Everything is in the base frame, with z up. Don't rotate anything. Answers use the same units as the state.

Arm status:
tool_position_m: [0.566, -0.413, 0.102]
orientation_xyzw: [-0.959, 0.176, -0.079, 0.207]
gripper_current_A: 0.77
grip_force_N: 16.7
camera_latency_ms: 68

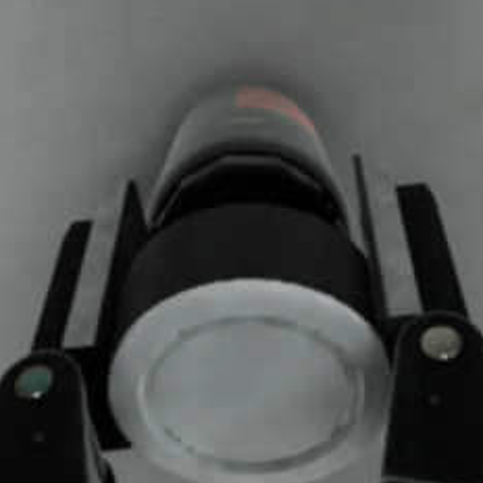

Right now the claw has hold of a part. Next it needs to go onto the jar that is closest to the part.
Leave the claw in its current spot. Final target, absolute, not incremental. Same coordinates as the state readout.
[0.566, -0.413, 0.102]
